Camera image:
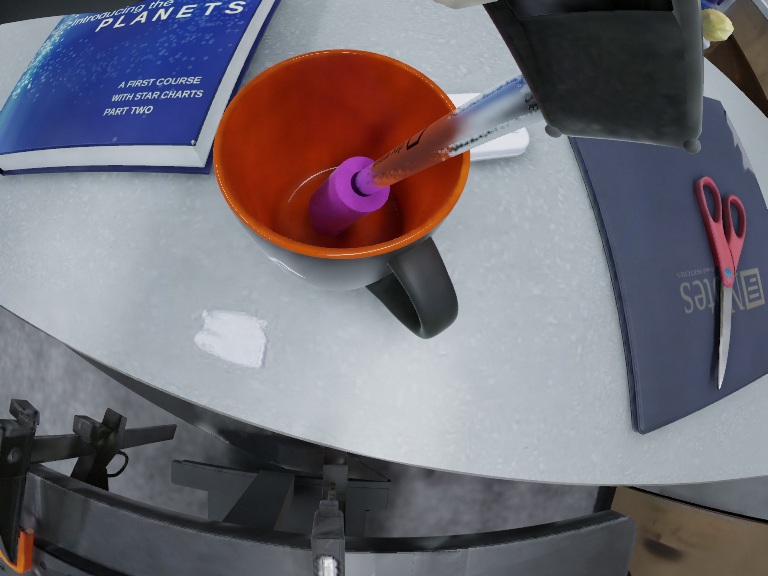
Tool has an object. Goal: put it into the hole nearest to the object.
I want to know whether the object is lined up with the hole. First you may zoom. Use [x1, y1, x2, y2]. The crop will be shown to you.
[330, 120, 430, 220]
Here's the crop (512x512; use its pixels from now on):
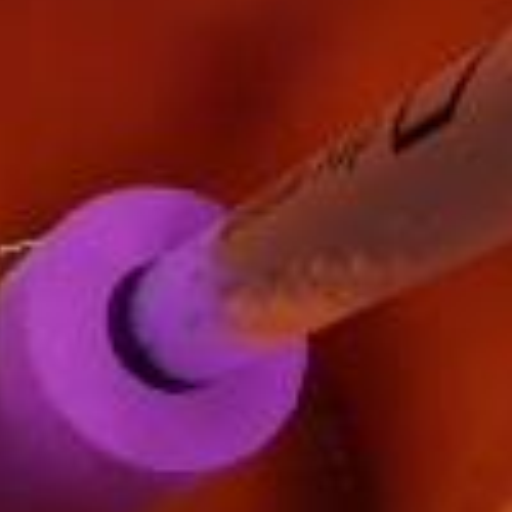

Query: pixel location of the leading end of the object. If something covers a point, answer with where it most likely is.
x=188, y=320

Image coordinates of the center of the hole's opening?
x=171, y=326

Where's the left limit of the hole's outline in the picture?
x=105, y=318

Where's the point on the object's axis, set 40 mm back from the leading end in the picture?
x=418, y=188

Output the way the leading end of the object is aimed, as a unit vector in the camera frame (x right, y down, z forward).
[-0.37, -0.07, 0.93]

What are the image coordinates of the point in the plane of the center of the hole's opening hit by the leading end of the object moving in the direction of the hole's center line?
x=178, y=328

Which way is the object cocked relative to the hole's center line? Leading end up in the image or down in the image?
Up

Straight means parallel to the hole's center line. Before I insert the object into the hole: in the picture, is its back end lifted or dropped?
Dropped

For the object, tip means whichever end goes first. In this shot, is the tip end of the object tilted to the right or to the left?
It's tilted to the right.

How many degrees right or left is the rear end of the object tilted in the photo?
3° left.

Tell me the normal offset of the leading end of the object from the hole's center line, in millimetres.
0.6 mm
